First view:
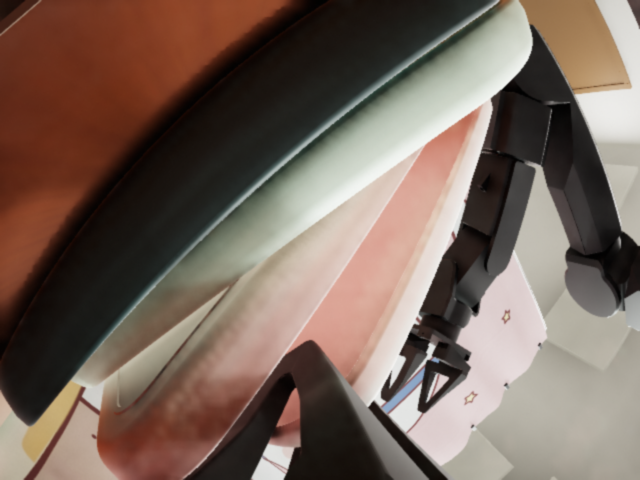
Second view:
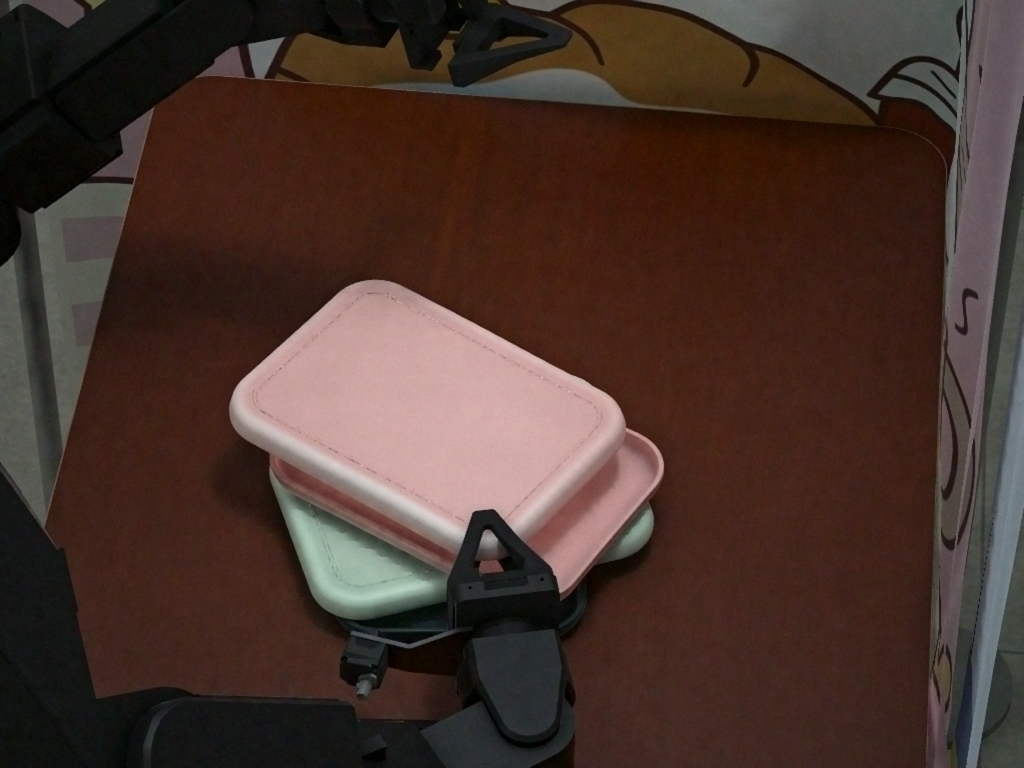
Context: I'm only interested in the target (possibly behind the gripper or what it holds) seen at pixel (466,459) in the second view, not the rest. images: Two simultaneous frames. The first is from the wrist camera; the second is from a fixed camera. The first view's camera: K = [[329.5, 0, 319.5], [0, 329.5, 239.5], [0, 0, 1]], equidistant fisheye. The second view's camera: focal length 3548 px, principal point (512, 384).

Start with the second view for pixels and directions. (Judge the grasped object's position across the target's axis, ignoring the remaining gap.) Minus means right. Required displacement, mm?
-26 mm

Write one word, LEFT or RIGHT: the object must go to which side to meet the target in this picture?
RIGHT

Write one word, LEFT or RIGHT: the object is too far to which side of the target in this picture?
LEFT

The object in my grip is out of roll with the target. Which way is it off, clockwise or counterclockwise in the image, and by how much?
Clockwise, by 3°.

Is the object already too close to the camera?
No

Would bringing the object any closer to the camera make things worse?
No

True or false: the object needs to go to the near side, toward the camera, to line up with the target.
True
